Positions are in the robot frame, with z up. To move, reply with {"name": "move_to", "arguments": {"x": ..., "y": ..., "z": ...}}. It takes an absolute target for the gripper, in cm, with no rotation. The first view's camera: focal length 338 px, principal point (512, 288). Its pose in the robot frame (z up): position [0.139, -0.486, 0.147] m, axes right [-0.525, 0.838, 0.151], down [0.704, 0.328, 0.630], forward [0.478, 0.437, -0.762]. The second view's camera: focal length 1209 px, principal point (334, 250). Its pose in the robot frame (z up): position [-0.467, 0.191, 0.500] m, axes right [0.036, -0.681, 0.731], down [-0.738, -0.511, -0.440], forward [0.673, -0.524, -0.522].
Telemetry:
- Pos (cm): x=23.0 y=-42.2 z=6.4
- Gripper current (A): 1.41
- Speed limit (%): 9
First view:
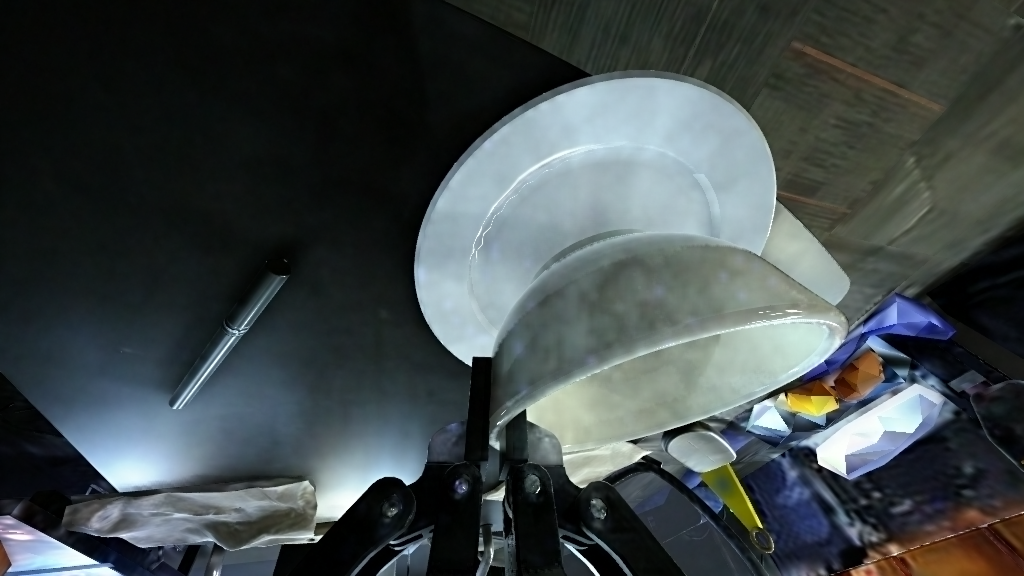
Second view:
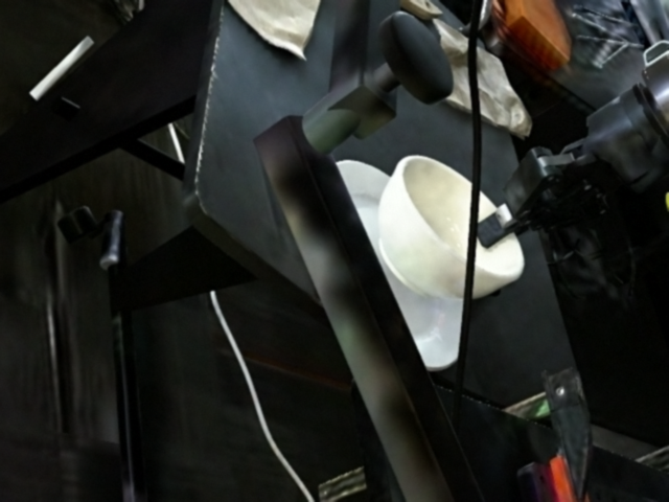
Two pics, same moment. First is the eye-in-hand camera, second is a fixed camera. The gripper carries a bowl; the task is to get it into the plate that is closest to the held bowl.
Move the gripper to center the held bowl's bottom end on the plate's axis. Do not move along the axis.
{"name": "move_to", "arguments": {"x": 23.4, "y": -41.3, "z": 6.4}}
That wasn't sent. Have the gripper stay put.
{"name": "move_to", "arguments": {"x": 23.0, "y": -42.2, "z": 6.4}}
